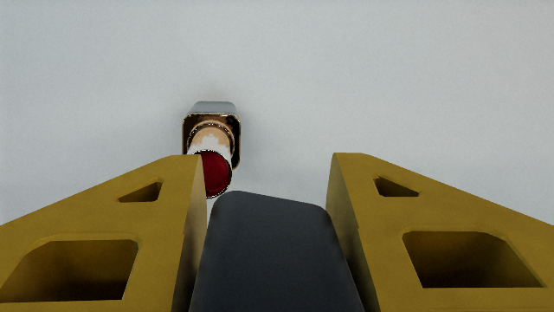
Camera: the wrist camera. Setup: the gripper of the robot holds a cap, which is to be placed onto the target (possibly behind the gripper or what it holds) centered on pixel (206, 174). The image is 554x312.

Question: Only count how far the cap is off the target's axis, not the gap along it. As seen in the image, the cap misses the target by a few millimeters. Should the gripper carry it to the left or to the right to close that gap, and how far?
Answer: To the left, 8.0 mm
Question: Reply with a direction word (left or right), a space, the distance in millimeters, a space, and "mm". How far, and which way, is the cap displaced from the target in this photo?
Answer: right 8.0 mm
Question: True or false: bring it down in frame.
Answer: False
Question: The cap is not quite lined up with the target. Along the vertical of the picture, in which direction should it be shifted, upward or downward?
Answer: Upward
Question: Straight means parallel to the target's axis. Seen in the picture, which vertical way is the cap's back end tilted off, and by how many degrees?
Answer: Down, 6°
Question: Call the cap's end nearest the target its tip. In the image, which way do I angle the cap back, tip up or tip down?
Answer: Tip down
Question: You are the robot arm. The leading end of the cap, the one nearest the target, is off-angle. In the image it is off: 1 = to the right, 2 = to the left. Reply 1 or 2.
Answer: 1
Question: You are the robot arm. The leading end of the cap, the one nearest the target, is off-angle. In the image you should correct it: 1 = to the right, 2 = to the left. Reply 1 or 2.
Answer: 2
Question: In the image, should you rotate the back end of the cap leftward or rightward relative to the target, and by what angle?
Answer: Rightward, 4°
